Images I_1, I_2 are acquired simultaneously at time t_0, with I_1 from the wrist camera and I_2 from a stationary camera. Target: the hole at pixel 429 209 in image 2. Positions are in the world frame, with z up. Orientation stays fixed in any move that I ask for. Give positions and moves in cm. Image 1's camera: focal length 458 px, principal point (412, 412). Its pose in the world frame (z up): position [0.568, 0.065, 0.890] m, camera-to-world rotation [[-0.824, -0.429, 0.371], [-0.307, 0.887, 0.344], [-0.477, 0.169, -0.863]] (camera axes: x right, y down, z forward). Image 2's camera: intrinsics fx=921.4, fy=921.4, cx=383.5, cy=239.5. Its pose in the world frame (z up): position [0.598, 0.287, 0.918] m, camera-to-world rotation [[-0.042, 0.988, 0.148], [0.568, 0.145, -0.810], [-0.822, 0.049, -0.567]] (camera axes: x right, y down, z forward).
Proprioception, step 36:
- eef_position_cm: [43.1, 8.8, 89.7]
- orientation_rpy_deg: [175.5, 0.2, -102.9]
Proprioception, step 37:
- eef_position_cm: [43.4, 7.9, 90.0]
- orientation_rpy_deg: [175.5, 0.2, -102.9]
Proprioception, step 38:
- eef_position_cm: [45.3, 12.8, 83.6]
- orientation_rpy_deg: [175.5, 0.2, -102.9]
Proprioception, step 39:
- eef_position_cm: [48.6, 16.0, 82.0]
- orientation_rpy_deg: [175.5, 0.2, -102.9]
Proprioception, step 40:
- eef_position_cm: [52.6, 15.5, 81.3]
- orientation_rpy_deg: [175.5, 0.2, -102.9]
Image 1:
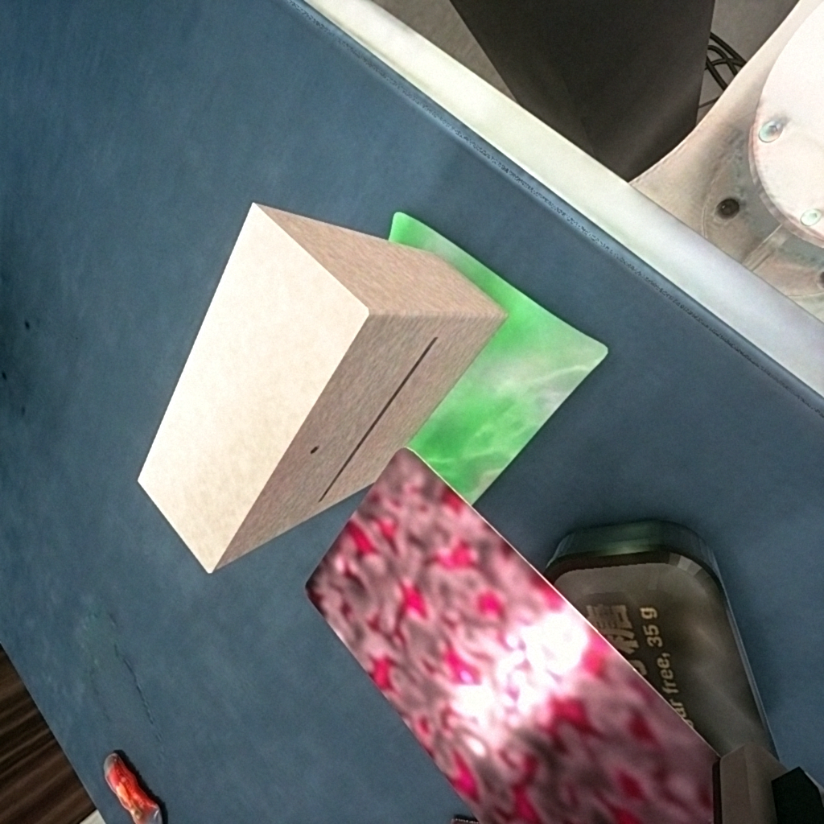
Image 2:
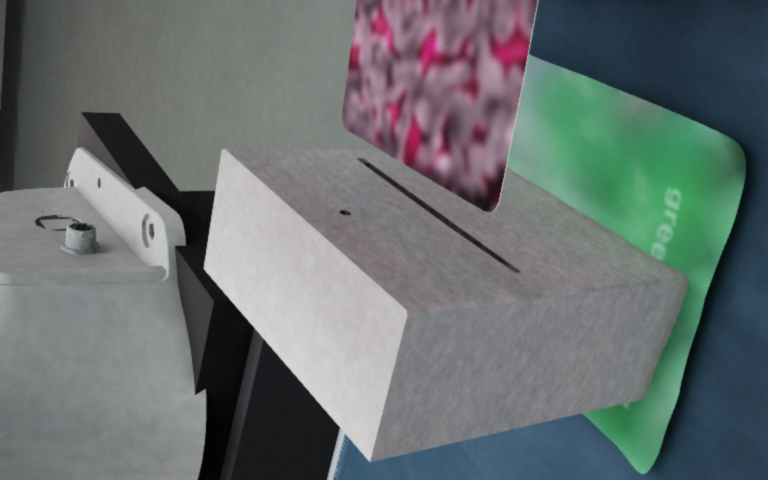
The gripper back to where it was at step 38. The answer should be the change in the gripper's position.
[-7.3, -2.7, 2.3]
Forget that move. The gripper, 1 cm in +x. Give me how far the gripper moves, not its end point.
[1.0, 0.0, 0.0]
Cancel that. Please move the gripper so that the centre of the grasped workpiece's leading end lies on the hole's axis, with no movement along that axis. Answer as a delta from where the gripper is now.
[-0.4, -1.2, -1.9]
